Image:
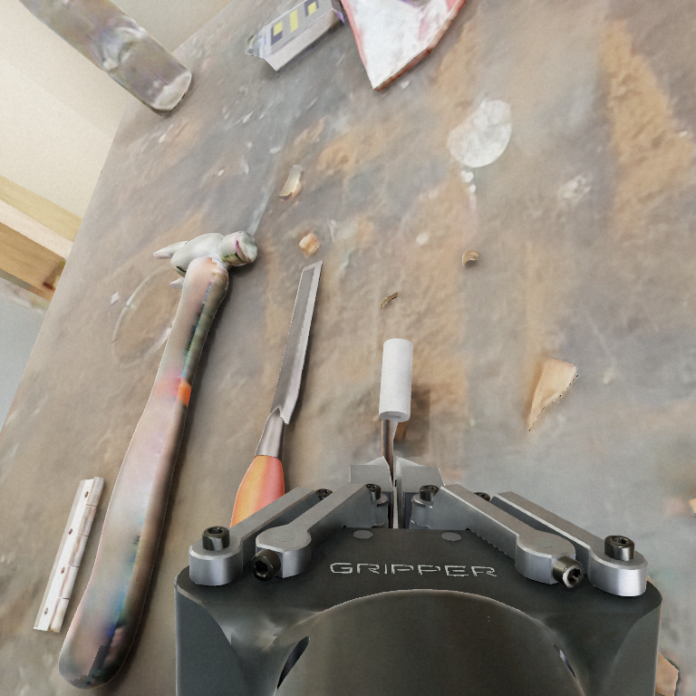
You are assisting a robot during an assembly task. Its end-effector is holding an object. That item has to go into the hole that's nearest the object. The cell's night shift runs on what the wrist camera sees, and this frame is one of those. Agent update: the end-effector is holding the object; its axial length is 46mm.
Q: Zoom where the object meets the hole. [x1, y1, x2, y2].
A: [330, 380, 430, 480]
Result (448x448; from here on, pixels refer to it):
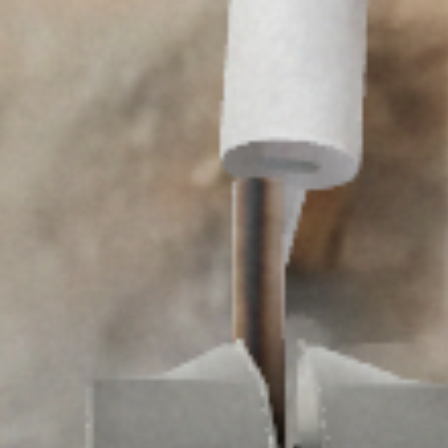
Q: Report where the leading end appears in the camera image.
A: [258, 180]
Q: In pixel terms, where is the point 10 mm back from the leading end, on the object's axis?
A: [260, 288]
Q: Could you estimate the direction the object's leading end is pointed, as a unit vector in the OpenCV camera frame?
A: [0.02, -0.88, 0.48]
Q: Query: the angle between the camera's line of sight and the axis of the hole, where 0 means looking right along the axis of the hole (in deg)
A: 68
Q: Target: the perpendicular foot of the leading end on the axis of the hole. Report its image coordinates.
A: [287, 202]
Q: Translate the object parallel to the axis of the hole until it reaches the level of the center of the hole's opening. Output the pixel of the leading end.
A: [260, 143]
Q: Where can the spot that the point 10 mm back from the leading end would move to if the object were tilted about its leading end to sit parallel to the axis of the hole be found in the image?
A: [251, 288]
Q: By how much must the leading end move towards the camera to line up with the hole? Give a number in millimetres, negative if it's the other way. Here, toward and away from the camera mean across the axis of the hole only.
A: -4.7
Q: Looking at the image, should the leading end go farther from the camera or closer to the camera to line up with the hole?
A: farther
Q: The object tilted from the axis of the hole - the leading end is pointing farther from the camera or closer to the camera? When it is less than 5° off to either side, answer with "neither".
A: neither
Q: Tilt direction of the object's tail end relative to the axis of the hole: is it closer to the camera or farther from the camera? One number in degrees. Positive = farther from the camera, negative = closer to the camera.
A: -1
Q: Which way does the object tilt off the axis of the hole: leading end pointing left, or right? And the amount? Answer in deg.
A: 4° left
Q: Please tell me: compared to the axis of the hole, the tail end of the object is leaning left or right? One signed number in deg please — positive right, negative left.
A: 4
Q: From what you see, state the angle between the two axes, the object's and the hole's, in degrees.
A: 4
